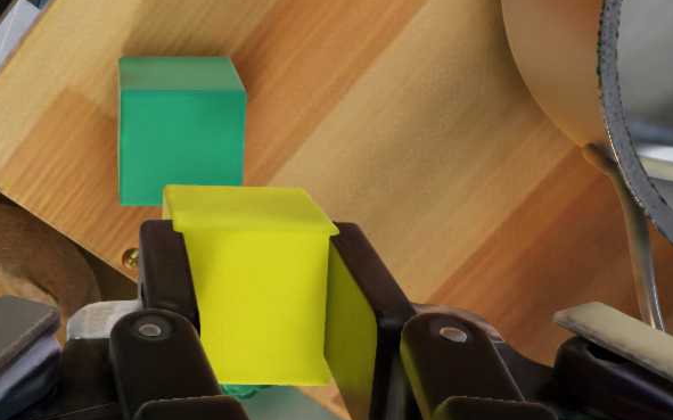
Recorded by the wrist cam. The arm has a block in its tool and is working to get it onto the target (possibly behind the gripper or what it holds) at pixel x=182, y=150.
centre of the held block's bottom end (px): (230,253)
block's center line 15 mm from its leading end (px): (241,279)
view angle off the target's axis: 23 degrees
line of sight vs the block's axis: 20 degrees
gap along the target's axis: 28.5 mm
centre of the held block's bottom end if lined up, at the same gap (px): (194,203)
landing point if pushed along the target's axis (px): (214,195)
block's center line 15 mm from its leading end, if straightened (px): (241,292)
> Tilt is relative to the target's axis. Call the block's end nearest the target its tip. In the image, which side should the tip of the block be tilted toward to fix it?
Right
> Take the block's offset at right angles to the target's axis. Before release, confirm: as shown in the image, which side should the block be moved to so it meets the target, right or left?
Left
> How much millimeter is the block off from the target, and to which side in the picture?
4.6 mm to the right
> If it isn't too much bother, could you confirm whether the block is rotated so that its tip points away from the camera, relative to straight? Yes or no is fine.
Yes
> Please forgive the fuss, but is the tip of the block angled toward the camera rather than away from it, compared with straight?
No
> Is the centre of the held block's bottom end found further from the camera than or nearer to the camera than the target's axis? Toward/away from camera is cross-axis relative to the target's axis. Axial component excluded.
further
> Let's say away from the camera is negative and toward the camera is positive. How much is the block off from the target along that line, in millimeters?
-13.0 mm
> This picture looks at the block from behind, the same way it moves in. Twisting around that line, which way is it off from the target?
Clockwise.
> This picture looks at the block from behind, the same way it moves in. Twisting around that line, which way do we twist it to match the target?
Counterclockwise.
